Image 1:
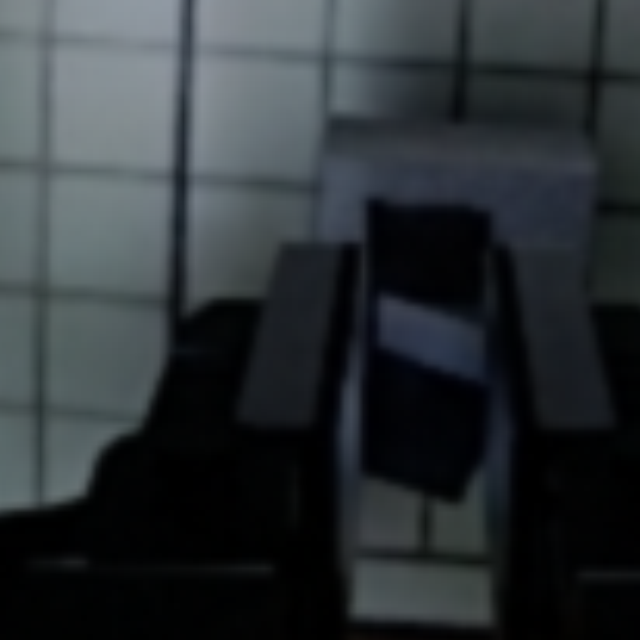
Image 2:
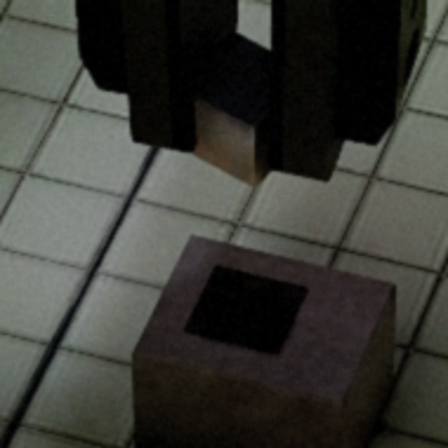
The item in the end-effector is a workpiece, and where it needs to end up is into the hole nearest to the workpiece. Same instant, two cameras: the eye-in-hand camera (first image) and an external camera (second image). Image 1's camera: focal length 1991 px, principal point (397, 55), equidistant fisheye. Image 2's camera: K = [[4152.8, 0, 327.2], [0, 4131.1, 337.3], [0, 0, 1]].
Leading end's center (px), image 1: (419, 370)
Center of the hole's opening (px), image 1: (426, 264)
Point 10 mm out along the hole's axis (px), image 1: (424, 296)
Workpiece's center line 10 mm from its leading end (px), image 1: (419, 424)
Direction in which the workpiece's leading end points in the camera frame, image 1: [0.01, -0.28, 0.96]
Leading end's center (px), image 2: (243, 139)
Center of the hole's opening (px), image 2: (246, 309)
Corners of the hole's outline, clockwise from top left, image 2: (215, 264), (309, 287), (278, 355), (182, 332)
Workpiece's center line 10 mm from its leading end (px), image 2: (243, 82)
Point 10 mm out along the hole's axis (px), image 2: (246, 252)
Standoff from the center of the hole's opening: 29.1 mm
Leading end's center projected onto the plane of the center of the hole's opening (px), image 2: (244, 311)
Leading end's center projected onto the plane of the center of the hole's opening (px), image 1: (424, 267)
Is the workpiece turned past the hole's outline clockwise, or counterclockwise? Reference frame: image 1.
clockwise
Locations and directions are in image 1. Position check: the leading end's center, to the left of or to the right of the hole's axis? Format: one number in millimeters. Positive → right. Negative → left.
-0.1
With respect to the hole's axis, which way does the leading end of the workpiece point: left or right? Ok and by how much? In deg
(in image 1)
Left, 1°
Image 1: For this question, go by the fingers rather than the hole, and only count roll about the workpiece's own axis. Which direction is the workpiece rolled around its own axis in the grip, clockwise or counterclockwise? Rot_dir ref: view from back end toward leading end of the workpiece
Clockwise
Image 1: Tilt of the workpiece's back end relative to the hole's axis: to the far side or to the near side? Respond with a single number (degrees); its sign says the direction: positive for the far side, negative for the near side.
5
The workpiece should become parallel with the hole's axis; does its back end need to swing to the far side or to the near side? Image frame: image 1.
Near side
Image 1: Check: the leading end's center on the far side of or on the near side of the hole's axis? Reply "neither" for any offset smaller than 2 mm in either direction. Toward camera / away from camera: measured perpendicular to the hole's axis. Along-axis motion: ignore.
neither
